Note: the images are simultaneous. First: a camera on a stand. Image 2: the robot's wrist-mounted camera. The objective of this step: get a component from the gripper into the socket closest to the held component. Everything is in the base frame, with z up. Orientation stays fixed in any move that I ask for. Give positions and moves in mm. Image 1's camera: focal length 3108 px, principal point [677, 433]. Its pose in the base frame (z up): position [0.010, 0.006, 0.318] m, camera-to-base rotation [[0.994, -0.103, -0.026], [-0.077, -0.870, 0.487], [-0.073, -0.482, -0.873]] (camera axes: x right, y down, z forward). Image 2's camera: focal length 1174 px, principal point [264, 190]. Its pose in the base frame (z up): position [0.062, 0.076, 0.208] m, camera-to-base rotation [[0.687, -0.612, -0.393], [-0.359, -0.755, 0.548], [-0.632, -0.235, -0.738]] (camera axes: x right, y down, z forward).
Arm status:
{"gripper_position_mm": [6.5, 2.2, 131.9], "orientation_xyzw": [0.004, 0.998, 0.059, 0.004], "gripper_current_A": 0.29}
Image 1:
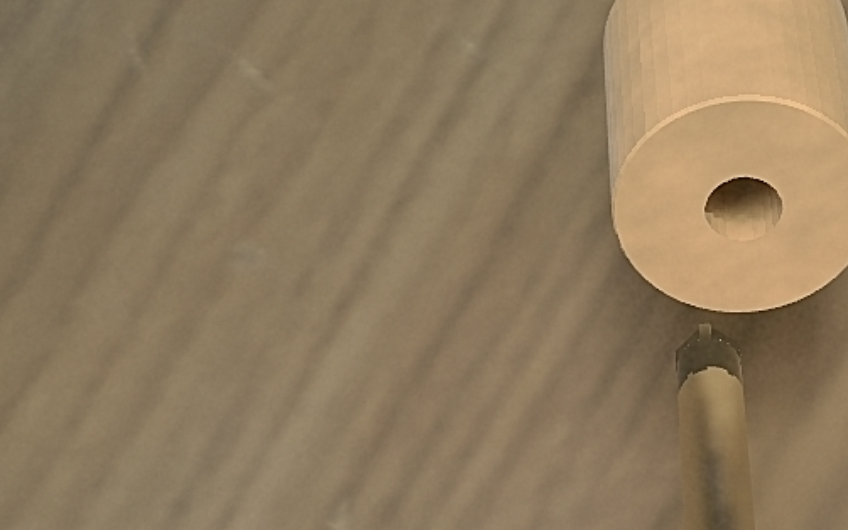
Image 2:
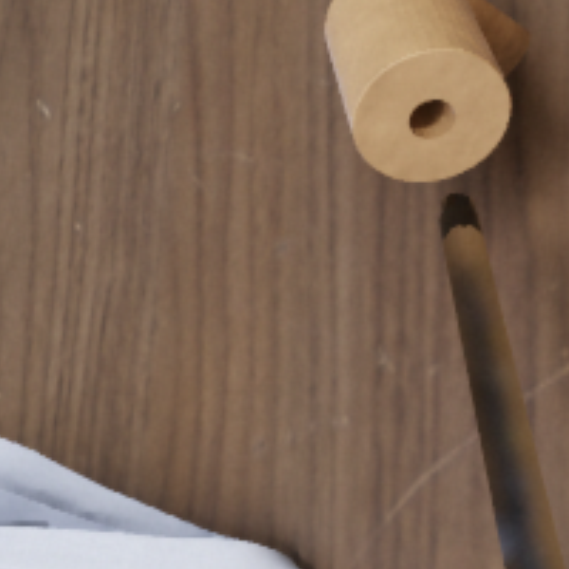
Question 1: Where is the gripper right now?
[6.5, 2.2, 131.9]

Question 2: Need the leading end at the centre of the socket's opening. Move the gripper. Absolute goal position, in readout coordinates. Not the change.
[11.7, 14.5, 135.9]
